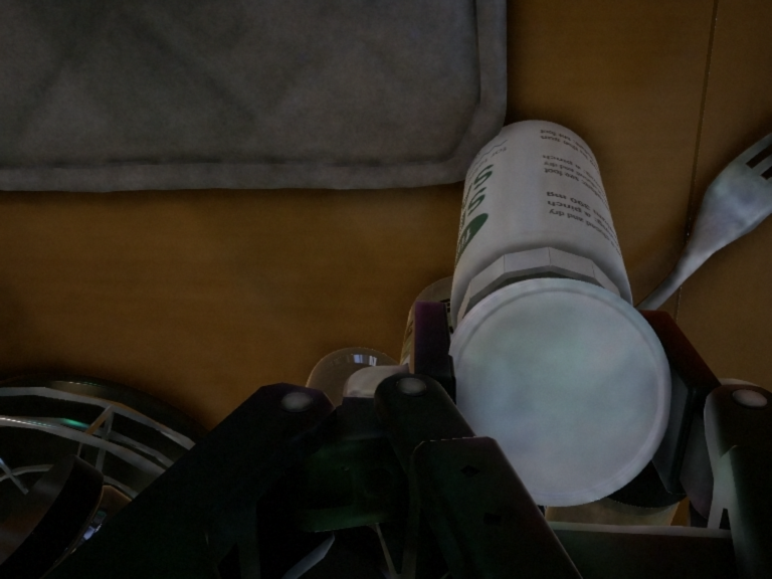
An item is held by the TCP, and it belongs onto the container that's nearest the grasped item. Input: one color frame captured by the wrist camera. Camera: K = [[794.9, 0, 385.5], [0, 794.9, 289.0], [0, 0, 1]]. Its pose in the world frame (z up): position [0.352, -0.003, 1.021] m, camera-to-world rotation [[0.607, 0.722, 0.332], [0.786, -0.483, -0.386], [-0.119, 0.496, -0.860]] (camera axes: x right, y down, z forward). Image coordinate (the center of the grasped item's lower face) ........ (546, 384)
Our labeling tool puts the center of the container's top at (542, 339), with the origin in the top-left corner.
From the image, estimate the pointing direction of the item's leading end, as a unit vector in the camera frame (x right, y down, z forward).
[0.03, -0.02, 1.00]

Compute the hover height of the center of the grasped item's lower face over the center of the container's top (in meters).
0.0155 m

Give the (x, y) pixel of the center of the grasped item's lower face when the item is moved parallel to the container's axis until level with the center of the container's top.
(542, 340)

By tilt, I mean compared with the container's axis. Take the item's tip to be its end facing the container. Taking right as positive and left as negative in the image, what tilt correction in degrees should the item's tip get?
9°

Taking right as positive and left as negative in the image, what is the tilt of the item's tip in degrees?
-9°

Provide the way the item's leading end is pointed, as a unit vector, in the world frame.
[0.34, -0.36, -0.87]

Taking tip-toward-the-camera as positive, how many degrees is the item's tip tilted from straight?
-28 degrees

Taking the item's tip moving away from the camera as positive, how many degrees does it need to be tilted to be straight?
-28°

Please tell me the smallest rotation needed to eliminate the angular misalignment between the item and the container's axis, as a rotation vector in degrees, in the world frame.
[21, 20, 0]

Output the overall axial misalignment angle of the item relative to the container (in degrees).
29°
